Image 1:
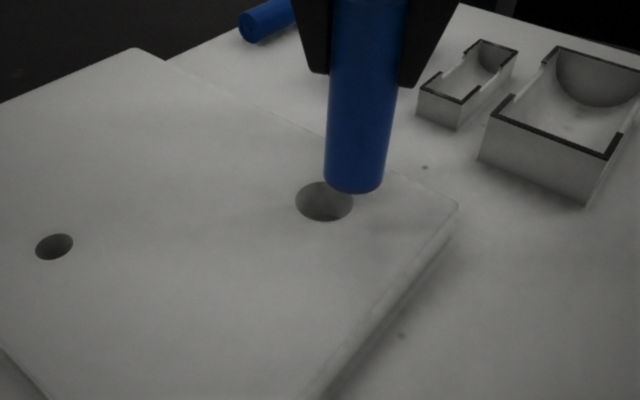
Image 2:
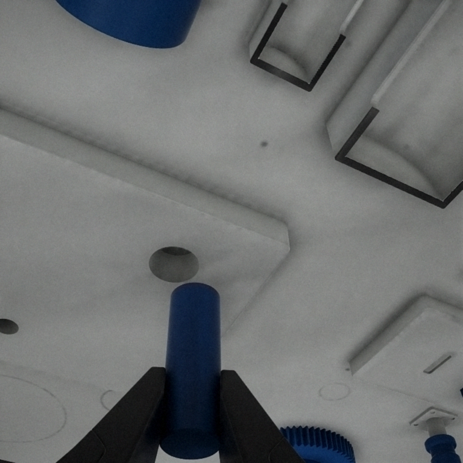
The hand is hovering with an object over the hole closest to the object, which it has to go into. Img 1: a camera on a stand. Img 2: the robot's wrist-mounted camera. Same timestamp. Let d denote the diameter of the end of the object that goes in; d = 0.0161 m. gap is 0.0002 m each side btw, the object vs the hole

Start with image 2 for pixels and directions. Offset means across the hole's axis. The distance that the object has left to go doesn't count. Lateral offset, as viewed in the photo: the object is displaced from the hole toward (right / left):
Right
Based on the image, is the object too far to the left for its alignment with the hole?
No
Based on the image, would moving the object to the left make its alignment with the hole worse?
No
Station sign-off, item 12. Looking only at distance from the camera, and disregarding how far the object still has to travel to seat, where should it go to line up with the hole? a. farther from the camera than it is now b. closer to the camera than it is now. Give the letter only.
b
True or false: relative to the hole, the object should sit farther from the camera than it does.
False
